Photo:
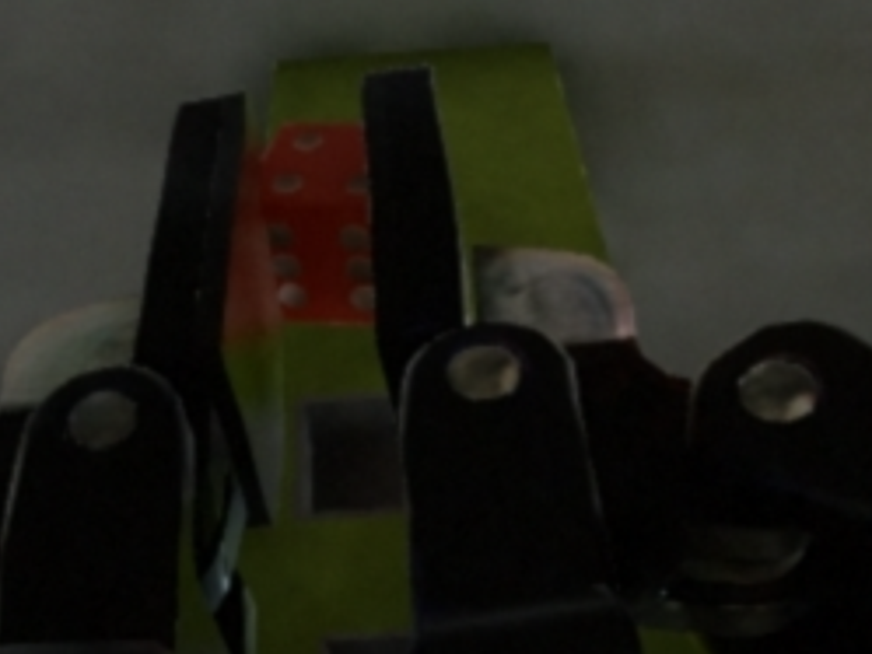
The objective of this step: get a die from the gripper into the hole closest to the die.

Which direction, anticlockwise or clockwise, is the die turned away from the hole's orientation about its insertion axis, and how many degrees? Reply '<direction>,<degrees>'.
clockwise,14
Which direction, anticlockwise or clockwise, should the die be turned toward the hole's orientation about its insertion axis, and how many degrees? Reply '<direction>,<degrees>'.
anticlockwise,14
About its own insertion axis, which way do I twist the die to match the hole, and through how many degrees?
Counterclockwise, through 14 degrees.
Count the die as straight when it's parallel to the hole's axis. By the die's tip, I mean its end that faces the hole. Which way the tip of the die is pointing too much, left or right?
It points too much to the right.
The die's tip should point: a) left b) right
a
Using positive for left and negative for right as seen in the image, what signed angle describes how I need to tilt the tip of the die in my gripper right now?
4°
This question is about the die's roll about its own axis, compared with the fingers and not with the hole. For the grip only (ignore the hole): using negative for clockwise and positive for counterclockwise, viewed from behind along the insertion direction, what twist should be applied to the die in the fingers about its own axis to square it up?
15°
